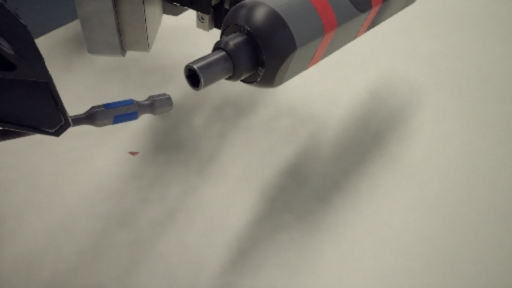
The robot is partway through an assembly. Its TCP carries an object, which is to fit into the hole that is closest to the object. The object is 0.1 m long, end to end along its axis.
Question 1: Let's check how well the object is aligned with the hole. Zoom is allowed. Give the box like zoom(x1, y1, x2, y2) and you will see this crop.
zoom(80, 30, 220, 170)
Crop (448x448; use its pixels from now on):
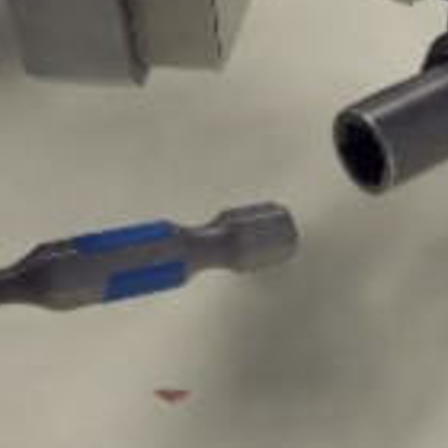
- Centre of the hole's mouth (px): (361, 154)
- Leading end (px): (289, 231)
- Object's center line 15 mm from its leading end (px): (153, 257)
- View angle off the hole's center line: 58°
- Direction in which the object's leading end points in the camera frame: [0.83, -0.25, 0.50]
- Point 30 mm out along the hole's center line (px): (116, 272)
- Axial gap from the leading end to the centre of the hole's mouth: 7.6 mm
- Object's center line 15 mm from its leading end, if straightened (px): (174, 290)
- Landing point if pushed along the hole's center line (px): (342, 204)
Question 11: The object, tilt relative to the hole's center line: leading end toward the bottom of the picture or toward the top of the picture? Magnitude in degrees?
15° down
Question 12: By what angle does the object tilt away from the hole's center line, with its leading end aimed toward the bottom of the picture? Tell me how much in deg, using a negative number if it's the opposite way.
+15
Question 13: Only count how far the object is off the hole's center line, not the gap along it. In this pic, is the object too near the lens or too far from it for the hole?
Too far
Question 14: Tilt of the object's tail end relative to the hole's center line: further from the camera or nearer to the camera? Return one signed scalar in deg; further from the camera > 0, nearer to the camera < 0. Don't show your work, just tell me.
+8
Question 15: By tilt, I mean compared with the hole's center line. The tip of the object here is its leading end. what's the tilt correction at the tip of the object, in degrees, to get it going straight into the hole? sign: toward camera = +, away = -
-8°
